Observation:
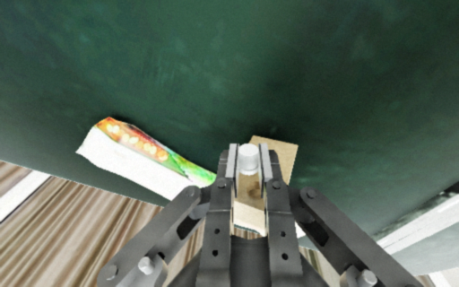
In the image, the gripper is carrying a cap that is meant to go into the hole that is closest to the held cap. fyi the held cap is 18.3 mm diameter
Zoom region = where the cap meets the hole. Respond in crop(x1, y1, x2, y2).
crop(200, 120, 300, 220)
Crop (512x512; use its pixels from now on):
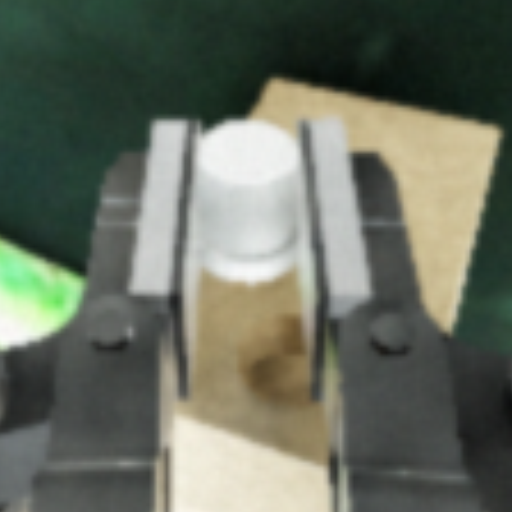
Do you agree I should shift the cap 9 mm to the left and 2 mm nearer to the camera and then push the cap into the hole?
Not yet. That move goes the wrong way. Move the cap 9 mm to the right and 2 mm nearer to the camera. Then push it straight in.
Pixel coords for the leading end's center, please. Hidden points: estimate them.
(245, 240)
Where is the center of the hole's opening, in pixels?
(292, 359)
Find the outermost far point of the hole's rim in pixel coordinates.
(293, 314)
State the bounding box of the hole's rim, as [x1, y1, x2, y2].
[236, 314, 350, 408]
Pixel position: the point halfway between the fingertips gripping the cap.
(247, 192)
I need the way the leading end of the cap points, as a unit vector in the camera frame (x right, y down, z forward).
[0.05, 0.79, 0.62]
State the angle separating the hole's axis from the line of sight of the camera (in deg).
37.0
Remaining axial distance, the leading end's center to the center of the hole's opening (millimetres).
27 mm
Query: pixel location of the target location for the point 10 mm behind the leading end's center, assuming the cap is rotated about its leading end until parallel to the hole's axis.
(246, 195)
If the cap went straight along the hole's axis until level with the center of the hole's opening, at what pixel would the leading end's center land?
(244, 344)
